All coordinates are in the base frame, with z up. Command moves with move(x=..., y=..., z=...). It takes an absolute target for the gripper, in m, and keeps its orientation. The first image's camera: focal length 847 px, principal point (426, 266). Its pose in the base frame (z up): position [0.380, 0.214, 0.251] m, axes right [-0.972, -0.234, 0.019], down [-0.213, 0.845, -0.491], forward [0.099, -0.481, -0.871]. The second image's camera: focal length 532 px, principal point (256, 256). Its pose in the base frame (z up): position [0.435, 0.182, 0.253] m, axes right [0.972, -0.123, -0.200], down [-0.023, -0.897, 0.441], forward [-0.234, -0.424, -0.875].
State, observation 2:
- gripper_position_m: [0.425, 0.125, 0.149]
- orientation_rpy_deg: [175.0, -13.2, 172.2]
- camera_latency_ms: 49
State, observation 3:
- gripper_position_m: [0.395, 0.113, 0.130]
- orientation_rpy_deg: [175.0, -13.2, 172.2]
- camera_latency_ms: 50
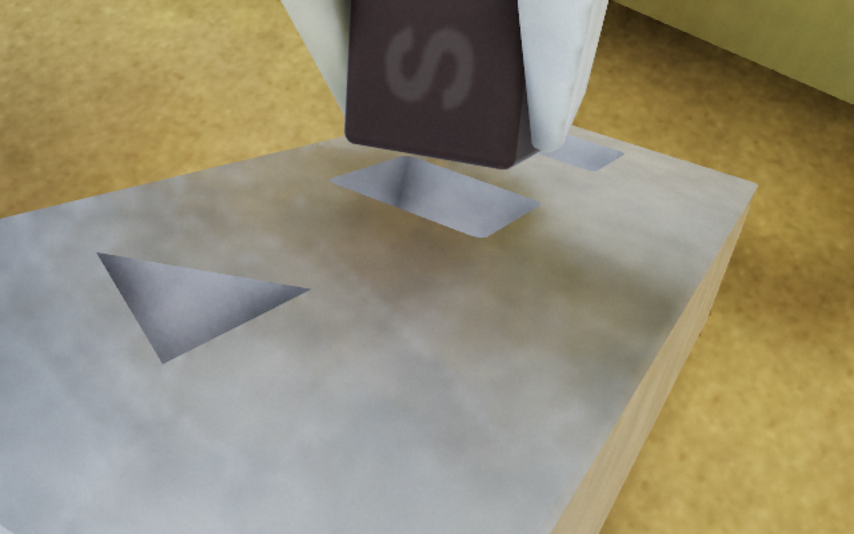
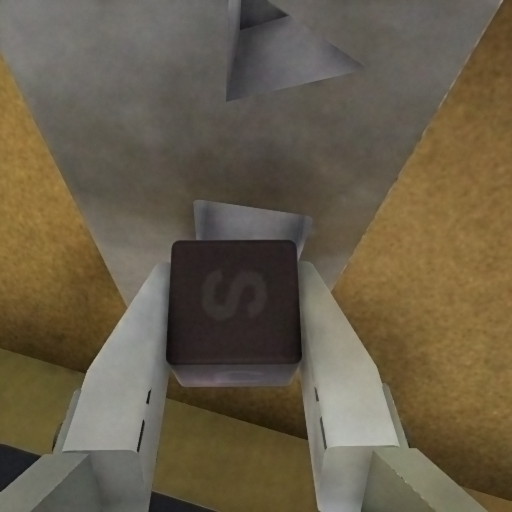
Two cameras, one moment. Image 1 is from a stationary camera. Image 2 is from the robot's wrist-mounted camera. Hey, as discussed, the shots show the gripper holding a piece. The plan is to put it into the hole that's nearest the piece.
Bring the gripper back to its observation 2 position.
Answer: move(x=0.425, y=0.125, z=0.149)
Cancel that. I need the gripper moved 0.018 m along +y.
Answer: move(x=0.395, y=0.131, z=0.130)
